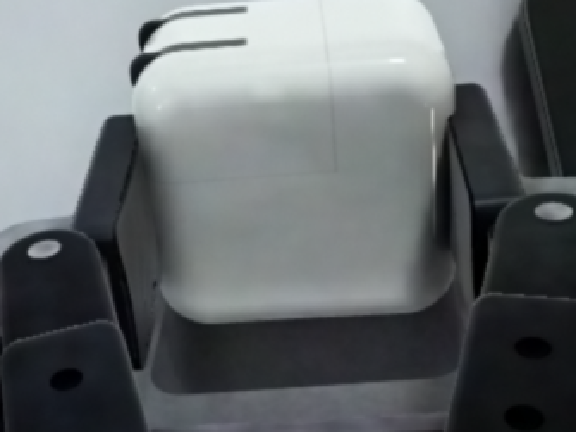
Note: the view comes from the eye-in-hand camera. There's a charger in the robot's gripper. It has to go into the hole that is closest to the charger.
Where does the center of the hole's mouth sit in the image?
[305, 321]

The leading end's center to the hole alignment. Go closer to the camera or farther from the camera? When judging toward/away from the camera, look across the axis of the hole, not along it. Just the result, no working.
Closer

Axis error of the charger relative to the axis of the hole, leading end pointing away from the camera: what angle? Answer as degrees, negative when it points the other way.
1

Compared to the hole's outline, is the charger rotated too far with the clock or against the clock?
against

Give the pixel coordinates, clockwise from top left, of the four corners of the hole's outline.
[171, 277], [449, 253], [472, 375], [145, 397]

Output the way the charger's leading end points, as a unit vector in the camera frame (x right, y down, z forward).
[0.12, 0.89, 0.45]

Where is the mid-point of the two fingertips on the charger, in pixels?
[297, 156]

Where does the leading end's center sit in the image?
[305, 278]

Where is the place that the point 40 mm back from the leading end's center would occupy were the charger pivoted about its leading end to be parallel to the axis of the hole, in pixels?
[267, 55]

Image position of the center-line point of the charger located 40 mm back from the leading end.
[288, 54]

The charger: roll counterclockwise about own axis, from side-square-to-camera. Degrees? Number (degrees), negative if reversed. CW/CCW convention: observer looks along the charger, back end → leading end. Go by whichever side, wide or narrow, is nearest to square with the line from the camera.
0

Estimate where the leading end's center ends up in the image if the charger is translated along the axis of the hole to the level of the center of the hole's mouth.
[306, 287]

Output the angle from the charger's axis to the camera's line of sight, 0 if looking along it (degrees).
55 deg

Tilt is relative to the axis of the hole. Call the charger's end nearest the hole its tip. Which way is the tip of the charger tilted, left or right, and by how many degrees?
Left, 4 degrees

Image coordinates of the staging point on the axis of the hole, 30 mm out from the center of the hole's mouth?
[277, 154]
